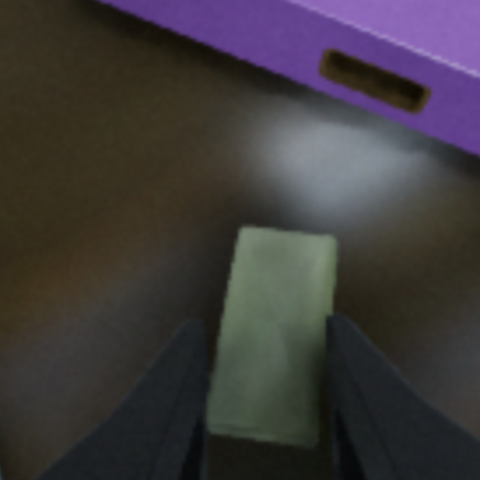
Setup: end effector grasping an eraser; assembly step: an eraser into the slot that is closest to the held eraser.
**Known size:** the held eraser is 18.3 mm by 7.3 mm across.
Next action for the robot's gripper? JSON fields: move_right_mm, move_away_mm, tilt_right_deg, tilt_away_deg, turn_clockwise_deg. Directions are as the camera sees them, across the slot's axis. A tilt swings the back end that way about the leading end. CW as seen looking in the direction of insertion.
{"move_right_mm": 3.4, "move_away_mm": -4.1, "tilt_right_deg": -13, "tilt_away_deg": 7, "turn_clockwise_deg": 9}

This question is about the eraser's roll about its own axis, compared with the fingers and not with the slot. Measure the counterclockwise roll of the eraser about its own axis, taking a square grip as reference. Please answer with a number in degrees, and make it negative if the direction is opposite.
0

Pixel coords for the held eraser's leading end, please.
(289, 237)

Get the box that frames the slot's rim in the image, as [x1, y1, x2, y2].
[322, 49, 427, 112]

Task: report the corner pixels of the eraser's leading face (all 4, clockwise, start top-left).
(239, 222), (339, 234), (336, 252), (241, 241)

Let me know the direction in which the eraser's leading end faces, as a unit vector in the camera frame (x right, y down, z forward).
[0.14, -0.85, 0.51]

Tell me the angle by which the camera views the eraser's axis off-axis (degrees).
62 degrees

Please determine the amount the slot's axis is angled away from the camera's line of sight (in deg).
54 degrees

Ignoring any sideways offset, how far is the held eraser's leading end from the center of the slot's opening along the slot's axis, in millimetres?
36.6 mm

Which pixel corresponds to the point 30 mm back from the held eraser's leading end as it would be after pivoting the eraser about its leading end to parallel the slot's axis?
(224, 391)
